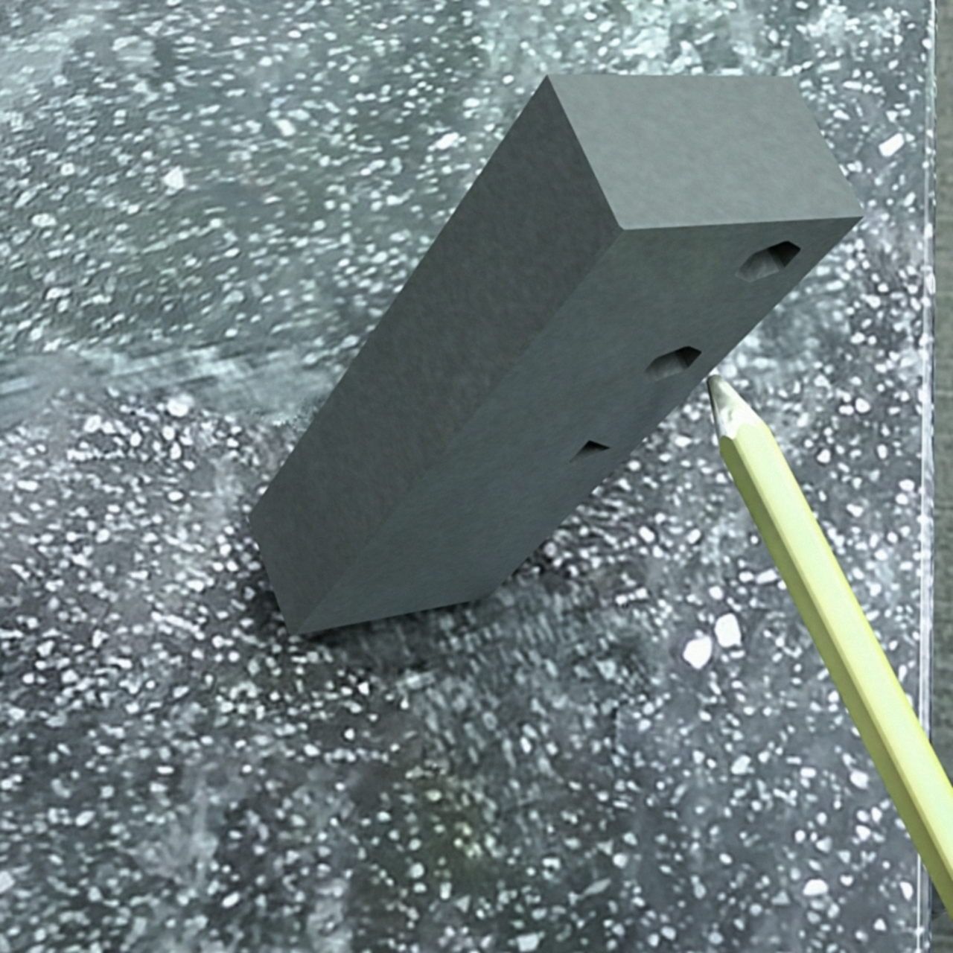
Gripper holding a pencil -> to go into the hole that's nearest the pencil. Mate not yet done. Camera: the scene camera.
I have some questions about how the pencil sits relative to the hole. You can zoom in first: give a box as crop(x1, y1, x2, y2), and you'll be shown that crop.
crop(590, 270, 900, 580)
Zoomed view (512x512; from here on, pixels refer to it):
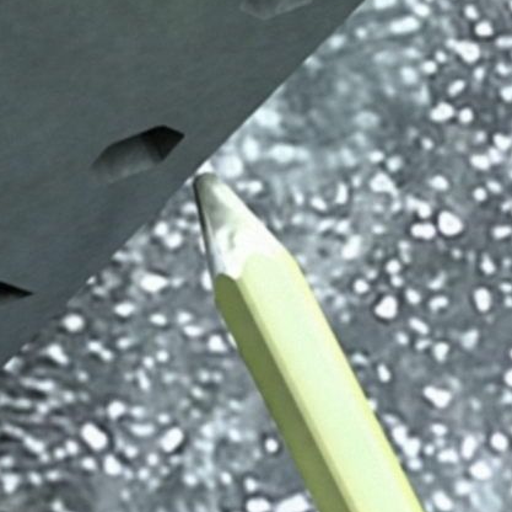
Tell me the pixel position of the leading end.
(202, 175)
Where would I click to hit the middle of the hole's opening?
(134, 154)
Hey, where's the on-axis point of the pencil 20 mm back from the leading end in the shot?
(295, 362)
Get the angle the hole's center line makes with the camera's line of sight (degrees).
68
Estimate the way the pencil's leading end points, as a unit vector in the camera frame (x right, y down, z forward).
[-0.37, -0.86, 0.35]
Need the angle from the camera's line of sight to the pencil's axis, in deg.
70
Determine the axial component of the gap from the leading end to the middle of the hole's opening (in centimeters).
0.66
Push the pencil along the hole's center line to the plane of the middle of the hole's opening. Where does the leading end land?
(173, 115)
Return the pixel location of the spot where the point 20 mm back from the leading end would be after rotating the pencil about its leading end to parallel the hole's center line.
(292, 363)
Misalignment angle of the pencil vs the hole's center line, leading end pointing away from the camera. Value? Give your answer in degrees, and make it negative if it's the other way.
-1
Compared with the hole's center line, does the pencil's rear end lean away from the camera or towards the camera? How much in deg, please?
1° away
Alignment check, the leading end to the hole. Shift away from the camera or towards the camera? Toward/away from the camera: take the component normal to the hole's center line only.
away
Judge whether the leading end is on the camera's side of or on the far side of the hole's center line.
camera's side
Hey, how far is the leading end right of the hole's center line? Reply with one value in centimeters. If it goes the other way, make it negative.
0.48
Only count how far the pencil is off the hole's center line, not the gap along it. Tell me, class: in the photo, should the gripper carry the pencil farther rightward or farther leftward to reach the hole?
It should carry it farther leftward.
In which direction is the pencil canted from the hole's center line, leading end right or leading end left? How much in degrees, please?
1° left
